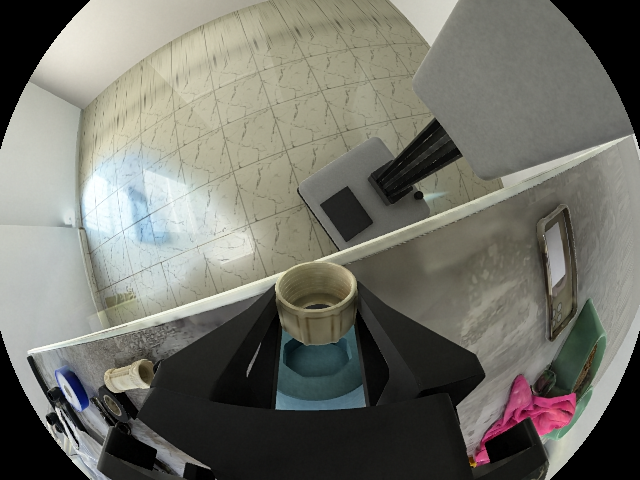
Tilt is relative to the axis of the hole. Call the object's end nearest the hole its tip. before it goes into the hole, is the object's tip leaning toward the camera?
no
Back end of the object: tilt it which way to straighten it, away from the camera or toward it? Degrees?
Away from the camera, 11°
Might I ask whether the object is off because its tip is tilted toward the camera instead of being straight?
No
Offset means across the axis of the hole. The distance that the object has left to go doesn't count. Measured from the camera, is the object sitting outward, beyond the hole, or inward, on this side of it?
Inward
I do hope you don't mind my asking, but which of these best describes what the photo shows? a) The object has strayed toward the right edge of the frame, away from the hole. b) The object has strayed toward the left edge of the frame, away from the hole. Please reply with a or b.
a
